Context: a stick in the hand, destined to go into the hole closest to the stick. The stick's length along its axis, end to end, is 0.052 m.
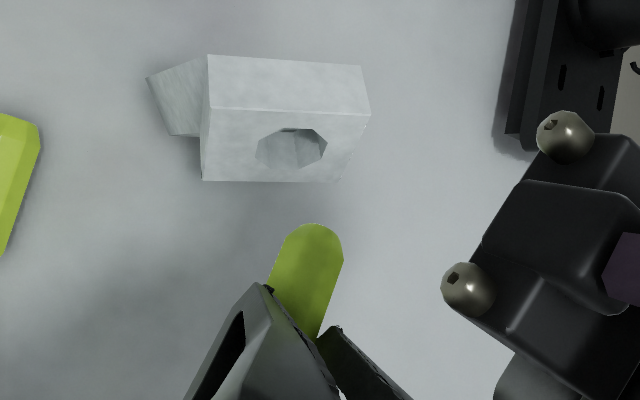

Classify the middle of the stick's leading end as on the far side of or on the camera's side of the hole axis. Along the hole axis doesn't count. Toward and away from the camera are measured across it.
Far side
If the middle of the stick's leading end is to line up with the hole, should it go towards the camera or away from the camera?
Towards
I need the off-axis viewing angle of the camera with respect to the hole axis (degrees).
54.7
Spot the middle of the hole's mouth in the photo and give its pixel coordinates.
[291, 150]
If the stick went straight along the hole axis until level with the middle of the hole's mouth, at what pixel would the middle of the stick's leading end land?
[307, 149]
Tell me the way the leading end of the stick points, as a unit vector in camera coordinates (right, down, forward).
[0.32, -0.79, 0.52]
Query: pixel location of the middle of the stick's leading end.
[319, 234]
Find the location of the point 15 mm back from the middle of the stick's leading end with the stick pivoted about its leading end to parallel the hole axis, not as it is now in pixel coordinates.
[326, 279]
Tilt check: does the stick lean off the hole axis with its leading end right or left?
Right
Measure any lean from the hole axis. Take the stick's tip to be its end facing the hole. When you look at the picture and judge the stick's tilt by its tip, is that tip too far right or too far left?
The tip is too far right.
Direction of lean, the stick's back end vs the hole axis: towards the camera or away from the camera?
Towards
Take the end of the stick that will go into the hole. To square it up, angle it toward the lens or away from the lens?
Toward the lens
